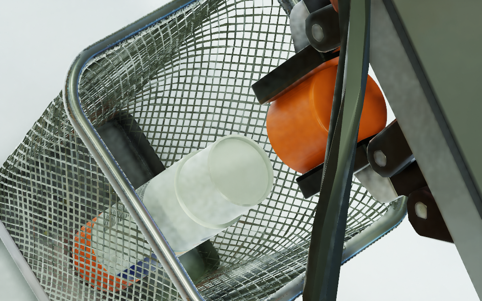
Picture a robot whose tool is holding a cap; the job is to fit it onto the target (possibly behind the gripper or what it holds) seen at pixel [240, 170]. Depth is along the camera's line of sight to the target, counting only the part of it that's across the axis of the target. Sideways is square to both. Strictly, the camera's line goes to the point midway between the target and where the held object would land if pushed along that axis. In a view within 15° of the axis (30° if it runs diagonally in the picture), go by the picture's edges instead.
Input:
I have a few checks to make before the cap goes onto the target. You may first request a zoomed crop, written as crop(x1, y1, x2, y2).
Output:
crop(110, 40, 350, 280)
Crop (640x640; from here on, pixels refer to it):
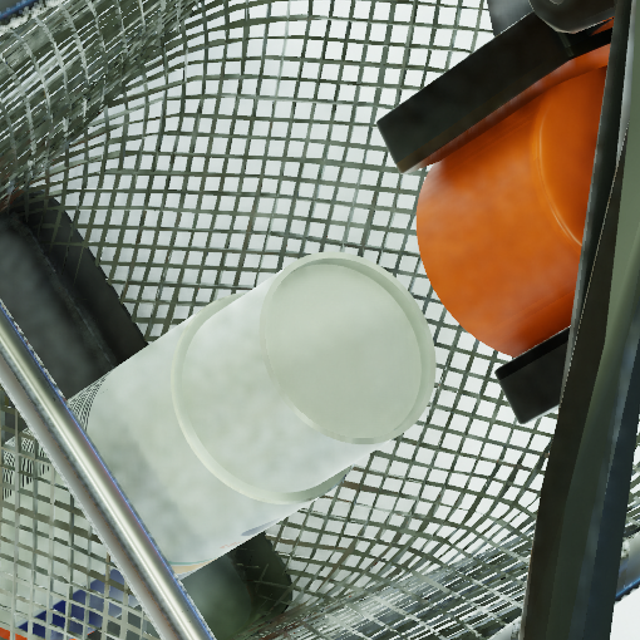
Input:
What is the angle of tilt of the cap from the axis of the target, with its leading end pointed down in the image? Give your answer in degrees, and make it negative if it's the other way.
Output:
0
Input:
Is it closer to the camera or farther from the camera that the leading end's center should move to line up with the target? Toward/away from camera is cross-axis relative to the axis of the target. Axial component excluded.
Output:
closer
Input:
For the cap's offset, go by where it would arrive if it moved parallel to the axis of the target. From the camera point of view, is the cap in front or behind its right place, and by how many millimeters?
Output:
Behind, 5.0 mm
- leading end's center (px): (519, 246)
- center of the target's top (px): (348, 347)
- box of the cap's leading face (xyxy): [414, 132, 621, 362]
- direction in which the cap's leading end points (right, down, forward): [-0.49, 0.32, 0.81]
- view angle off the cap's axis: 38°
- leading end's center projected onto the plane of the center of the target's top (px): (381, 334)
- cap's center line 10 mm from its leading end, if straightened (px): (565, 217)
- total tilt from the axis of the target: 0°
